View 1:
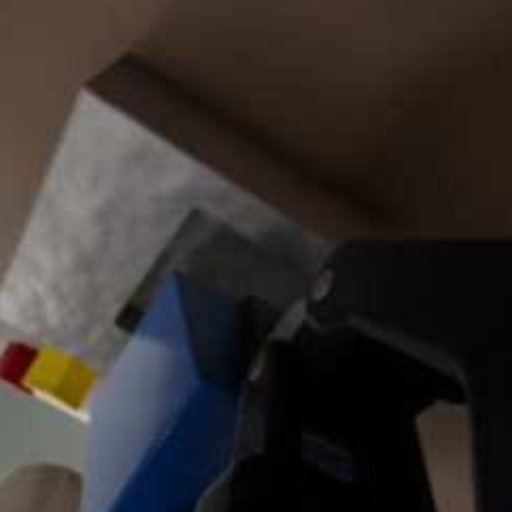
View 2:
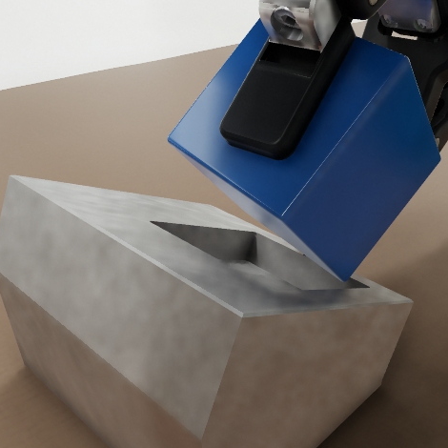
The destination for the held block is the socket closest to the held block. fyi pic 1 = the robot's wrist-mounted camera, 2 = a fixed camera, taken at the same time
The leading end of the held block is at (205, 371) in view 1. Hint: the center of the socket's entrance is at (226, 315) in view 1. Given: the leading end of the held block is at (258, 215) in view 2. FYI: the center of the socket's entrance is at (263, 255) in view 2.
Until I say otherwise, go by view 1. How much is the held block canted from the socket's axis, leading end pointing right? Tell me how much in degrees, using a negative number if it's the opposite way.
-16
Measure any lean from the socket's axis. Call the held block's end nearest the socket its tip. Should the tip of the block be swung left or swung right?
It should be swung right.
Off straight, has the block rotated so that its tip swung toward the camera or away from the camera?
Away from the camera
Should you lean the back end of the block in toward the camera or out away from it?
away
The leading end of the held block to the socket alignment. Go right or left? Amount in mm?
Right, 3 mm
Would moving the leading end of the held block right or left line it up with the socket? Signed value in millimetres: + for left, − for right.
-3
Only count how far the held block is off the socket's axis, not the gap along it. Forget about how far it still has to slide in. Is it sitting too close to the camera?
No
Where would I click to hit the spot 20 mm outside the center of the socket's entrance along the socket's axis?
(216, 365)
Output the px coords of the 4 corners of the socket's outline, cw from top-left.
(194, 204), (358, 306), (249, 399), (112, 323)
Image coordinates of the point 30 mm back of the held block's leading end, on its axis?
(224, 446)
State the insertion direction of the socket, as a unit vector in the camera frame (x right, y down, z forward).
[0.18, -0.57, 0.80]
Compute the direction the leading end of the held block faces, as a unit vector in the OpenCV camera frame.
[-0.14, -0.37, 0.92]
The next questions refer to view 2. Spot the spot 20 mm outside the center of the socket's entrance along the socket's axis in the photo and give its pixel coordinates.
(283, 195)
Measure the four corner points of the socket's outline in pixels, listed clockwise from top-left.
(147, 220), (255, 231), (371, 287), (275, 290)
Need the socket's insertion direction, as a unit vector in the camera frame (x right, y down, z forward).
[-0.31, 0.92, 0.23]
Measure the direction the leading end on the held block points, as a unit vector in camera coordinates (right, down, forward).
[-0.61, 0.79, 0.01]
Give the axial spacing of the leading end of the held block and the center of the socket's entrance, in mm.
13 mm
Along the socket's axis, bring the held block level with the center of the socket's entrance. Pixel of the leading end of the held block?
(245, 256)
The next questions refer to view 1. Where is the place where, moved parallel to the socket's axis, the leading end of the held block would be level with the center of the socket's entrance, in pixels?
(212, 339)
